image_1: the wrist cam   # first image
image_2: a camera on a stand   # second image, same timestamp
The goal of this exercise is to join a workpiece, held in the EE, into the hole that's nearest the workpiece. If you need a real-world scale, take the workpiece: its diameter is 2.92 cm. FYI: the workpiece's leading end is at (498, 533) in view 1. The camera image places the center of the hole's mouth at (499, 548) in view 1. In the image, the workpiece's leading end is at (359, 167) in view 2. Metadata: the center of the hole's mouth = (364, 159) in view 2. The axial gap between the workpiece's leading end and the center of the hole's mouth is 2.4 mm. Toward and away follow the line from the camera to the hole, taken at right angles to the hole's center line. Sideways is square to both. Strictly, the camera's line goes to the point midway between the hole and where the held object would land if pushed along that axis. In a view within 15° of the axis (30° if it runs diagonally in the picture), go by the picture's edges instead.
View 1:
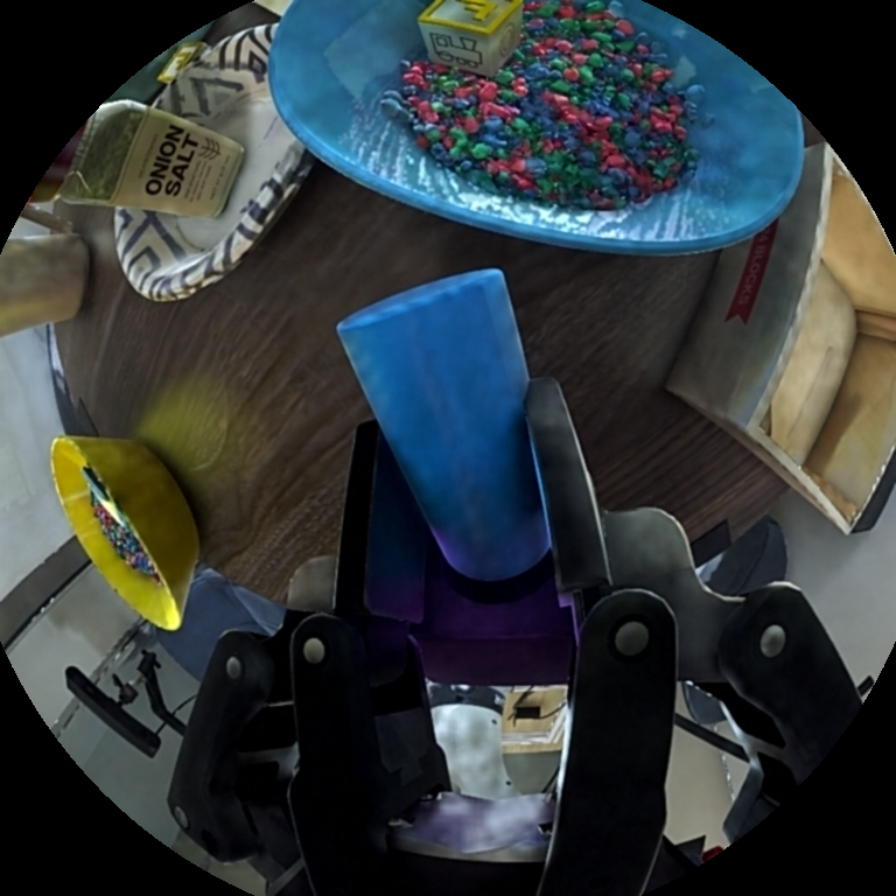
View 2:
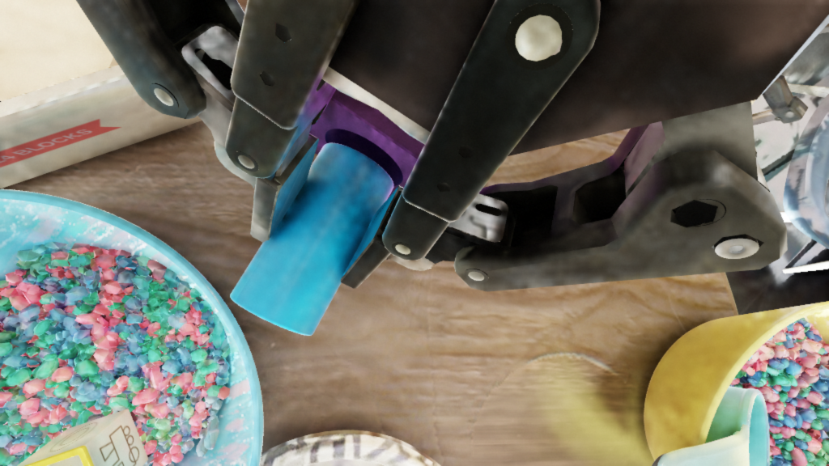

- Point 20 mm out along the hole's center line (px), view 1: (482, 494)
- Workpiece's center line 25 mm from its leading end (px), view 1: (473, 456)
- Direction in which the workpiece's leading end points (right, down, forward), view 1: [0.30, 0.80, 0.52]
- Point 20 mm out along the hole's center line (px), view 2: (336, 205)
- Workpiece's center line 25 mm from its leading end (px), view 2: (325, 225)
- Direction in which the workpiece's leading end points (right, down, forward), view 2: [0.44, -0.86, 0.24]
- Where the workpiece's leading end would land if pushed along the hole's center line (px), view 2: (362, 162)
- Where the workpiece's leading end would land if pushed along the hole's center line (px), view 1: (499, 539)
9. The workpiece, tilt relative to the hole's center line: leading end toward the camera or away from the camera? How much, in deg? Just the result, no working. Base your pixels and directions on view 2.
3° toward
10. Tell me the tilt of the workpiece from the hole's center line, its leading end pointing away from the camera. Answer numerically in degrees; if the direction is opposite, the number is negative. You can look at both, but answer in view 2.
-3
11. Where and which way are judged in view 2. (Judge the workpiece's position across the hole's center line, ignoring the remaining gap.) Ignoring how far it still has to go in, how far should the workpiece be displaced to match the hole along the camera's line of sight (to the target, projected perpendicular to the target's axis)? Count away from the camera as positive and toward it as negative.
-3 mm
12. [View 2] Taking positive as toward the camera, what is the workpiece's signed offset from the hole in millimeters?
-3 mm
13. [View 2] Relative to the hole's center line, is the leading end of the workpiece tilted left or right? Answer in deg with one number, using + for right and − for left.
-1
